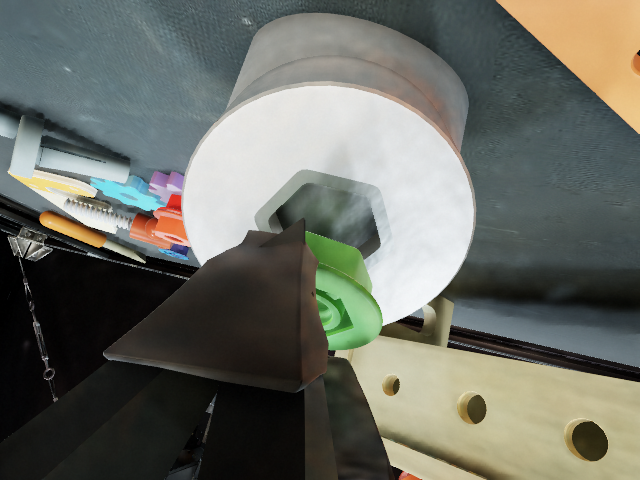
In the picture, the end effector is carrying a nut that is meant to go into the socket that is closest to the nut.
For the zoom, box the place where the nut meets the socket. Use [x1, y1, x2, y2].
[180, 90, 430, 340]
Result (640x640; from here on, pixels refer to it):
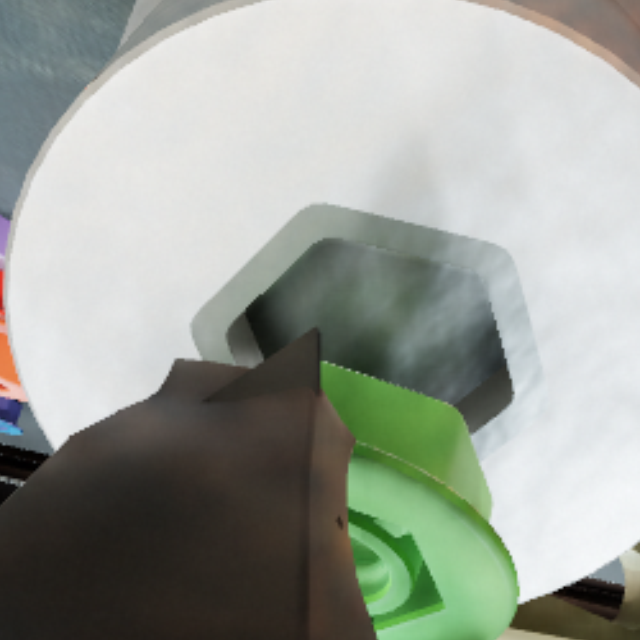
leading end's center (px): (356, 456)
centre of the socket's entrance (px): (370, 366)
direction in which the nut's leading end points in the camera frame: [0.26, -0.73, 0.63]
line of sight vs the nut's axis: 54°
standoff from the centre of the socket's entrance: 5.9 mm
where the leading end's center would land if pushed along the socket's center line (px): (361, 419)
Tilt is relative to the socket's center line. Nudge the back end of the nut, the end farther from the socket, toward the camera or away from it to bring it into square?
Toward the camera
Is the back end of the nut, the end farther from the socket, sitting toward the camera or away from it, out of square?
Away from it
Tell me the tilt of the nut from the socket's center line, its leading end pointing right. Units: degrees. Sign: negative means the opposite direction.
+9
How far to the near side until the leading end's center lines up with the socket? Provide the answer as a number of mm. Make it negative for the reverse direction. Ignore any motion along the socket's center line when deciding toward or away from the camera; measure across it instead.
+6.4
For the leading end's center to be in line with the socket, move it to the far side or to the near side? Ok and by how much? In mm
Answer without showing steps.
near side, 6.4 mm
